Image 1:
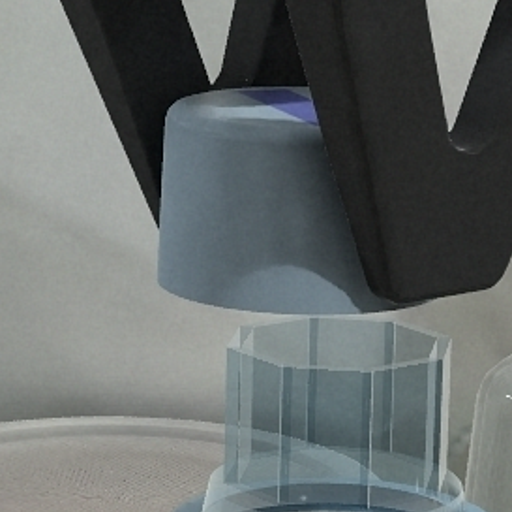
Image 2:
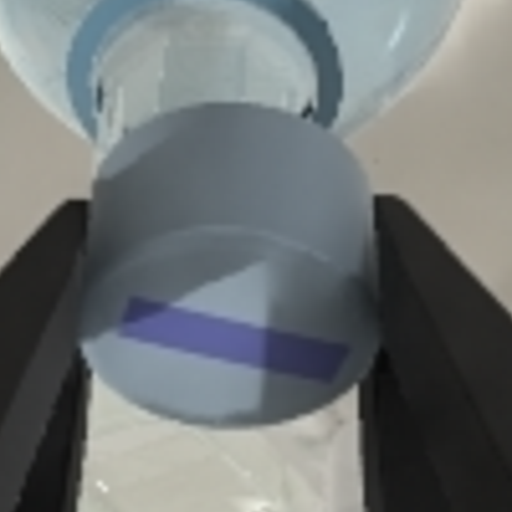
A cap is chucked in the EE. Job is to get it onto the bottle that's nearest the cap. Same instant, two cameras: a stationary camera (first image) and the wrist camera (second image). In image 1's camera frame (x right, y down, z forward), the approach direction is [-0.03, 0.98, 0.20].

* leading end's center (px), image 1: (302, 282)
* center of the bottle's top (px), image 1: (340, 342)
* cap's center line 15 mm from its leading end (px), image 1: (307, 131)
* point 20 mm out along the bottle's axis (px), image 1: (345, 141)
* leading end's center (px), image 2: (231, 214)
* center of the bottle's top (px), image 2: (194, 189)
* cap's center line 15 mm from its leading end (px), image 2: (228, 325)
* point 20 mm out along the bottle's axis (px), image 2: (182, 330)
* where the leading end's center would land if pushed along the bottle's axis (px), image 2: (233, 179)
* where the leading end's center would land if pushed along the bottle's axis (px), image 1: (301, 335)
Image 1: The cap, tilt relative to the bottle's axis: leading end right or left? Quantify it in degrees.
0°
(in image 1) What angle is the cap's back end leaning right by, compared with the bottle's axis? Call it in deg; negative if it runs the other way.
0
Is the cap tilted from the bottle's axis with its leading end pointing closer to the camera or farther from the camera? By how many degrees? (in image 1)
closer, 1°
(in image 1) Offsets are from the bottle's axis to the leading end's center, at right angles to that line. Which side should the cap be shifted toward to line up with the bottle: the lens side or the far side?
the lens side
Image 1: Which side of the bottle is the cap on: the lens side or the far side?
the far side
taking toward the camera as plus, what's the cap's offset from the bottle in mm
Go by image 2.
+1.8 mm
